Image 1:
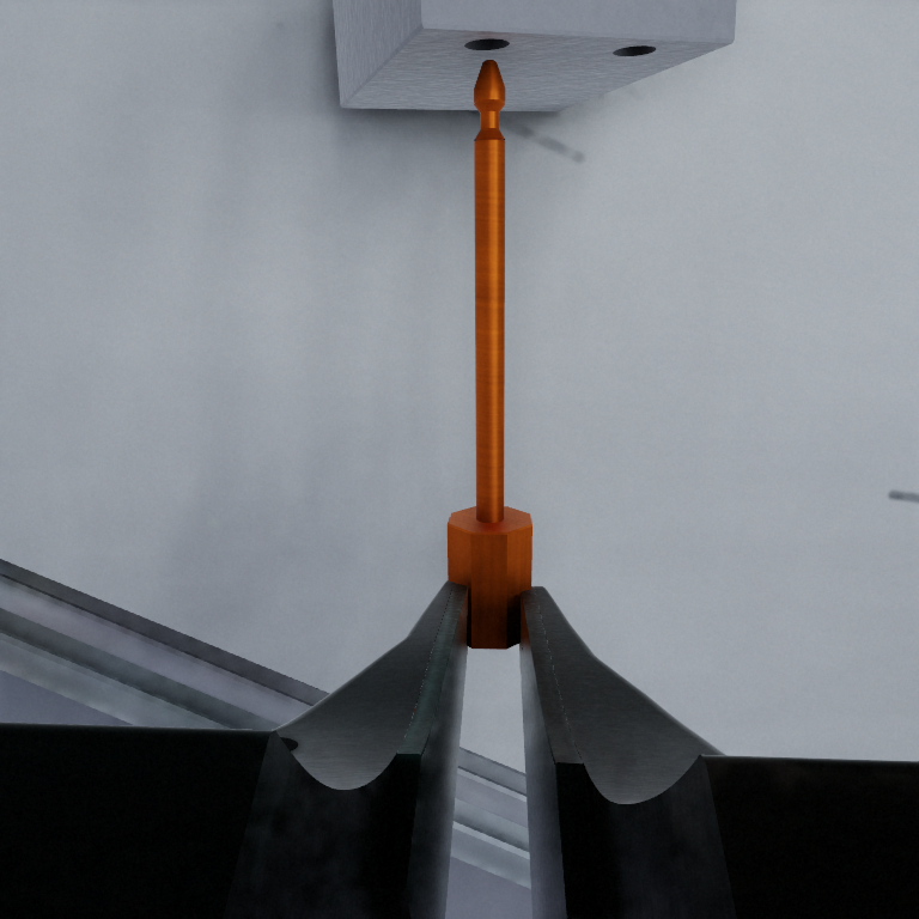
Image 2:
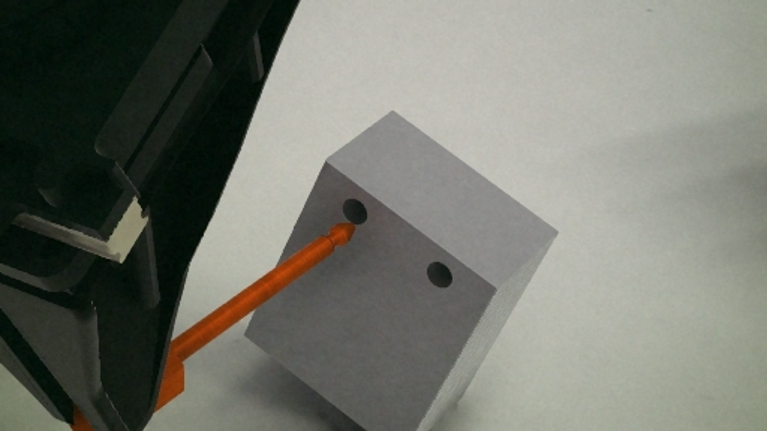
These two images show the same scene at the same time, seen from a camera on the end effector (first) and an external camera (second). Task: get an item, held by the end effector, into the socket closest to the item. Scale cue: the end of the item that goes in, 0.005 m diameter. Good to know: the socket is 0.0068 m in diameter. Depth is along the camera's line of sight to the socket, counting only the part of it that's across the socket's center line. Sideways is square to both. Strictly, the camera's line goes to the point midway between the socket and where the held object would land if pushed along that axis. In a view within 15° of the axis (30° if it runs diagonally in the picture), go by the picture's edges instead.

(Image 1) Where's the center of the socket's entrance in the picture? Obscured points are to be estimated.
(486, 44)

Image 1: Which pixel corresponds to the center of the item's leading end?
(489, 60)

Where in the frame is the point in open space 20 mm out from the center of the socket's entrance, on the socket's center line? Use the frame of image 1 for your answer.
(490, 184)

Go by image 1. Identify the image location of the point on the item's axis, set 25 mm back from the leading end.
(489, 228)

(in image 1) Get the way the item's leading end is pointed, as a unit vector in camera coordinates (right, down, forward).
[-0.01, -0.97, -0.25]

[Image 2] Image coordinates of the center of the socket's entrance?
(354, 211)

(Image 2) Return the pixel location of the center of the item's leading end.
(352, 226)

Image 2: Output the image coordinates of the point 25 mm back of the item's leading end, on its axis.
(292, 269)

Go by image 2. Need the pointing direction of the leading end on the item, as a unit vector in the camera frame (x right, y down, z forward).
[0.53, -0.39, 0.75]

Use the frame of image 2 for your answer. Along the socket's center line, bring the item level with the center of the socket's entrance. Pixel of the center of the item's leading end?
(355, 223)

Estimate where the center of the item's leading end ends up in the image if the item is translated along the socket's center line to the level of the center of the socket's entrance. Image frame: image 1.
(489, 49)

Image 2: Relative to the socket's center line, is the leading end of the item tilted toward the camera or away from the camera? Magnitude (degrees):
0 deg

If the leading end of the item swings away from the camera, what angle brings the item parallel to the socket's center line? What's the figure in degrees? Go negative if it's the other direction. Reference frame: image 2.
0

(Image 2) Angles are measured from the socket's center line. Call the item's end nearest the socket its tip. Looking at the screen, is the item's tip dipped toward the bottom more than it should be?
Yes

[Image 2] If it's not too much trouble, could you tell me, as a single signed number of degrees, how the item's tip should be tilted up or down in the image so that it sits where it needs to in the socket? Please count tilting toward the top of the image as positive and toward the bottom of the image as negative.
+2°

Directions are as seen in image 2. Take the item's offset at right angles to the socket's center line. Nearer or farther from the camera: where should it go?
nearer
